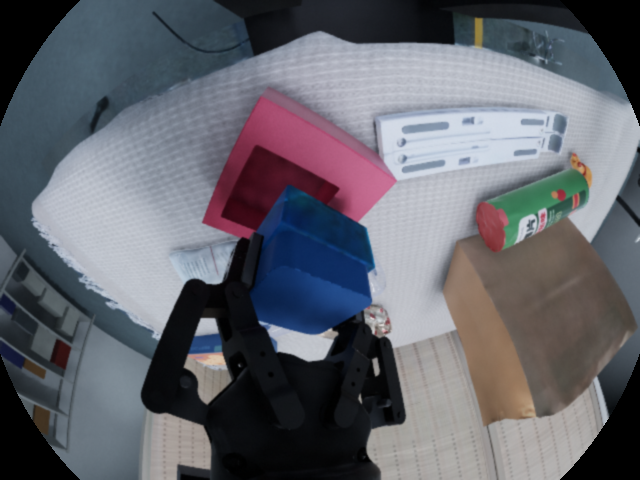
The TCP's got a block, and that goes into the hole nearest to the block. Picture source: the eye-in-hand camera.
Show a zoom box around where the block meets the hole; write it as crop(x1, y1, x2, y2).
crop(170, 40, 460, 330)
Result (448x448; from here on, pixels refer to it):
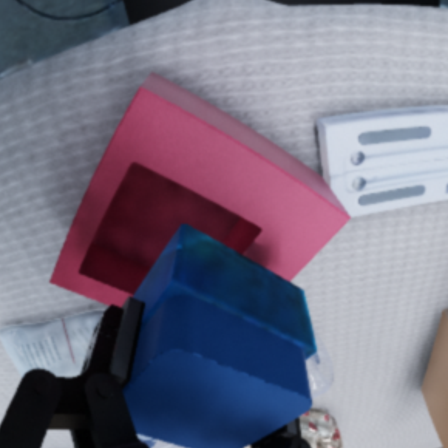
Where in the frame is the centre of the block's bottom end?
(208, 304)
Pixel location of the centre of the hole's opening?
(165, 250)
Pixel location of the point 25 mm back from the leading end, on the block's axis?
(206, 345)
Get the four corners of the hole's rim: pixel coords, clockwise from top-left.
(132, 160), (263, 229), (190, 317), (77, 272)
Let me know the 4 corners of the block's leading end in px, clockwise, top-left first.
(183, 221), (305, 291), (226, 361), (119, 316)
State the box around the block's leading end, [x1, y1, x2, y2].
[119, 221, 305, 361]
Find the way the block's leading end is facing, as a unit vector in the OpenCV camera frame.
[-0.01, -0.71, 0.71]
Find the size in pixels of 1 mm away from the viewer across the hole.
1.7
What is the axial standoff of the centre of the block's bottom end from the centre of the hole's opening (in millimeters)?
21.2
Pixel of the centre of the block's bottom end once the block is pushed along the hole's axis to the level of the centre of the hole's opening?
(206, 275)
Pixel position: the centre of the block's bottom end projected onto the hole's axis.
(163, 278)
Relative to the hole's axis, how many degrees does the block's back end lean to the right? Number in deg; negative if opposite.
-5
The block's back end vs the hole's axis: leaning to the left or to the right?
Left
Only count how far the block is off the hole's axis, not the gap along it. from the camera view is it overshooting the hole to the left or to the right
to the right
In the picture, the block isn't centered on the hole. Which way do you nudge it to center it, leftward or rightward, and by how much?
Leftward, 20.1 mm
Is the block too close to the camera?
No.
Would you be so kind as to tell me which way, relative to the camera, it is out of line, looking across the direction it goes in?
Away from the camera
